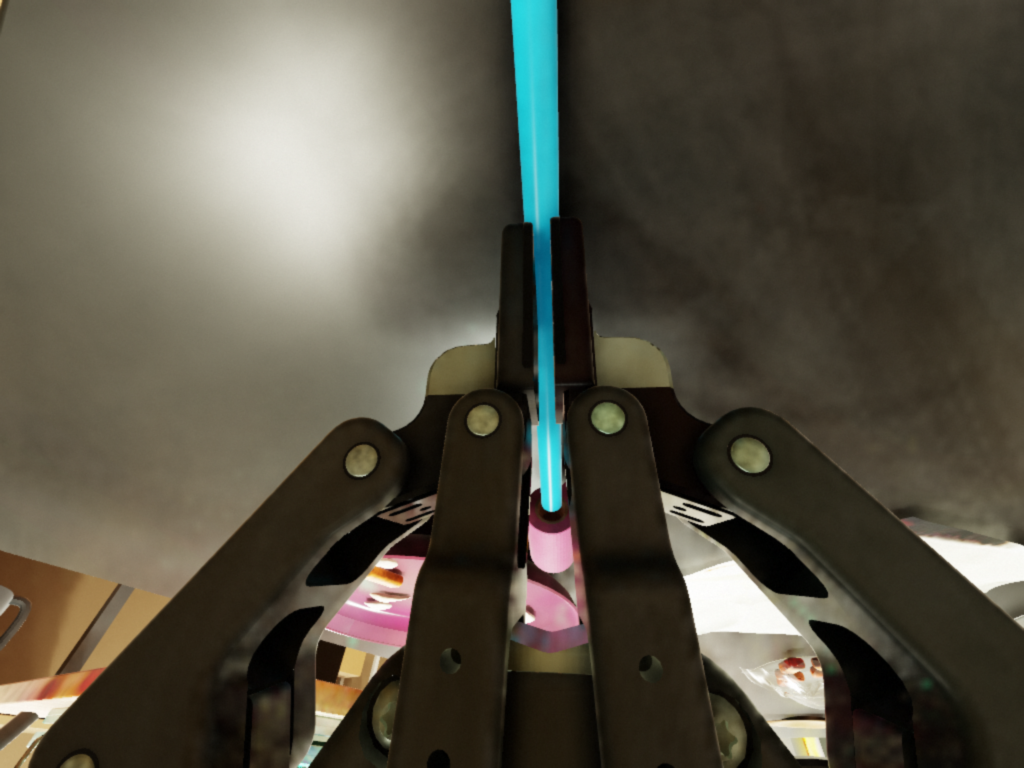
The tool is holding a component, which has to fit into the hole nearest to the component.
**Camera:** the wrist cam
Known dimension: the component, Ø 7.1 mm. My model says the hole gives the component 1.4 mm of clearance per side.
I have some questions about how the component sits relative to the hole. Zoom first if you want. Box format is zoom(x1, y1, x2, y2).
zoom(490, 440, 590, 540)
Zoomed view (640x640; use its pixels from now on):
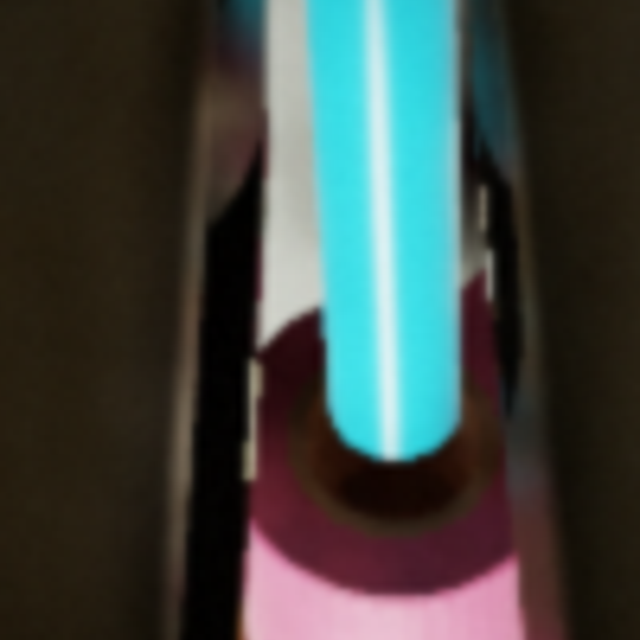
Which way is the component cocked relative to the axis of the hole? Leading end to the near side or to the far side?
Near side
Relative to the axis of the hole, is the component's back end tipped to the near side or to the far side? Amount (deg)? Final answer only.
Far side, 7 deg
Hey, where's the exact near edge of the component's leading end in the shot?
(396, 463)
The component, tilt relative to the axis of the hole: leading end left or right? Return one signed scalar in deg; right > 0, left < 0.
0
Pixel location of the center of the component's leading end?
(394, 406)
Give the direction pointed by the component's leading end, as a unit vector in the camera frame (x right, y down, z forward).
[0.08, 0.78, 0.62]
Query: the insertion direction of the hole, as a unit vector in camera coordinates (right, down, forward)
[0.08, 0.71, 0.70]
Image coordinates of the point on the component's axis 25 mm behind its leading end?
(383, 101)
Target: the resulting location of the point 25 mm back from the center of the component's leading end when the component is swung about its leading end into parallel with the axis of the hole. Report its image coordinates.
(386, 149)
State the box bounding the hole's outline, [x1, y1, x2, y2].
[304, 357, 482, 521]
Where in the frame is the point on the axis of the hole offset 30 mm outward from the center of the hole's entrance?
(383, 131)
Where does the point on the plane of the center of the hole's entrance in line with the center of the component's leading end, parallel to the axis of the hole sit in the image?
(395, 439)
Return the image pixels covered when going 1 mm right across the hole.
17.8
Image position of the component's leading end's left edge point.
(329, 407)
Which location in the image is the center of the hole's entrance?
(393, 437)
